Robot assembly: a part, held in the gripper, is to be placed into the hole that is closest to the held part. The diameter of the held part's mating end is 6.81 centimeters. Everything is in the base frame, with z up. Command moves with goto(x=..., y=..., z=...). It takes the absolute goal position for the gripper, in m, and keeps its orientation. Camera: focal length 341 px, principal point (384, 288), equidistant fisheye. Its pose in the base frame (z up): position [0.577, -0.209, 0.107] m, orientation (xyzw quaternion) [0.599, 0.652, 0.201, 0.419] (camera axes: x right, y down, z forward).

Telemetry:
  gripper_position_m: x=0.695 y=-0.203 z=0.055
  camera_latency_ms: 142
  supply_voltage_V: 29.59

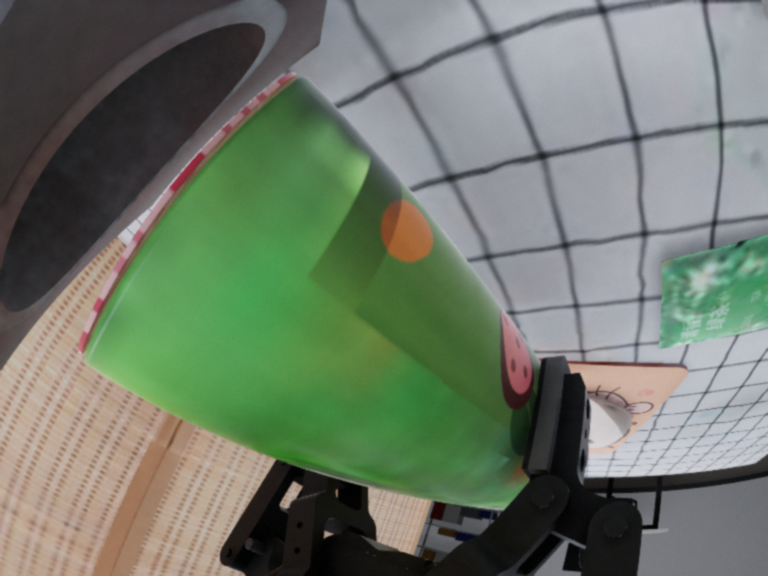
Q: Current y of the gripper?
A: -0.203 m
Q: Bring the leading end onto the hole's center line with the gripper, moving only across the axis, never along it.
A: goto(x=0.695, y=-0.203, z=0.056)
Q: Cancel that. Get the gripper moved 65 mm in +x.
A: goto(x=0.760, y=-0.203, z=0.055)
